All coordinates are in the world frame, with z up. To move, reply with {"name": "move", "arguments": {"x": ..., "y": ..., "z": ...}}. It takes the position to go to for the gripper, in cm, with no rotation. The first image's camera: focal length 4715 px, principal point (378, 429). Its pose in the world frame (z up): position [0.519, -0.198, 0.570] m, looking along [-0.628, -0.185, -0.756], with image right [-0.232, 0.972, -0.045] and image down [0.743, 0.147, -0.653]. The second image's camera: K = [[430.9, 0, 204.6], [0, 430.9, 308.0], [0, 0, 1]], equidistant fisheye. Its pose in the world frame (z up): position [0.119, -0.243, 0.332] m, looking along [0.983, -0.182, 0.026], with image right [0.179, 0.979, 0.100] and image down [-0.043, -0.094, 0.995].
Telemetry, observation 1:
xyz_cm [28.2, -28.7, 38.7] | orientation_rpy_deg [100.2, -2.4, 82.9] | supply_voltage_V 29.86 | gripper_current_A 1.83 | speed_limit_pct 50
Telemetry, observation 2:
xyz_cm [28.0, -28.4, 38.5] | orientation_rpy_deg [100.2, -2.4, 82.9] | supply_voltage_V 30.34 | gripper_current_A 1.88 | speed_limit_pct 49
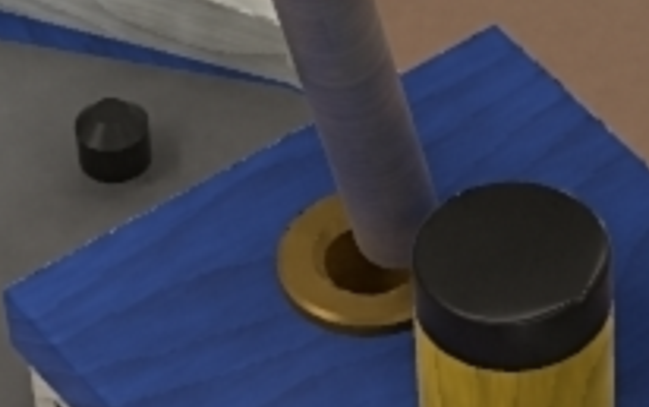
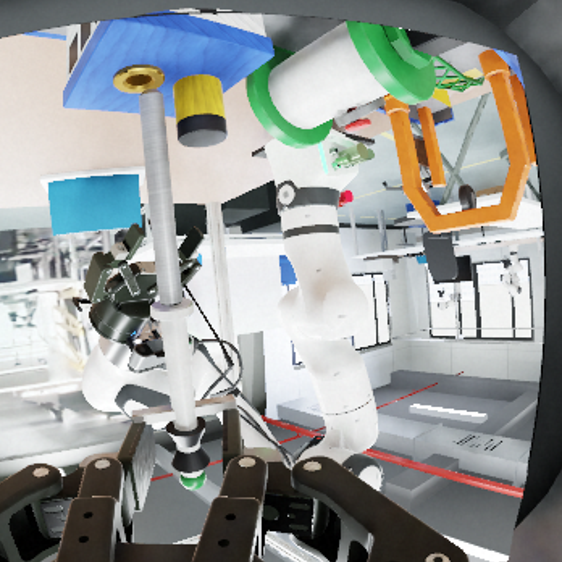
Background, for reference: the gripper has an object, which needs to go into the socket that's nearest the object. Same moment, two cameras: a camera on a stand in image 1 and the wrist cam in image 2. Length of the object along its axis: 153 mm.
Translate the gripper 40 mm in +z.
{"name": "move", "arguments": {"x": 28.0, "y": -28.4, "z": 42.5}}
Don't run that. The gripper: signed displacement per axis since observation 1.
[-0.2, 0.3, -0.2]
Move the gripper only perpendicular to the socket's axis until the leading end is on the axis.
{"name": "move", "arguments": {"x": 27.9, "y": -28.7, "z": 38.5}}
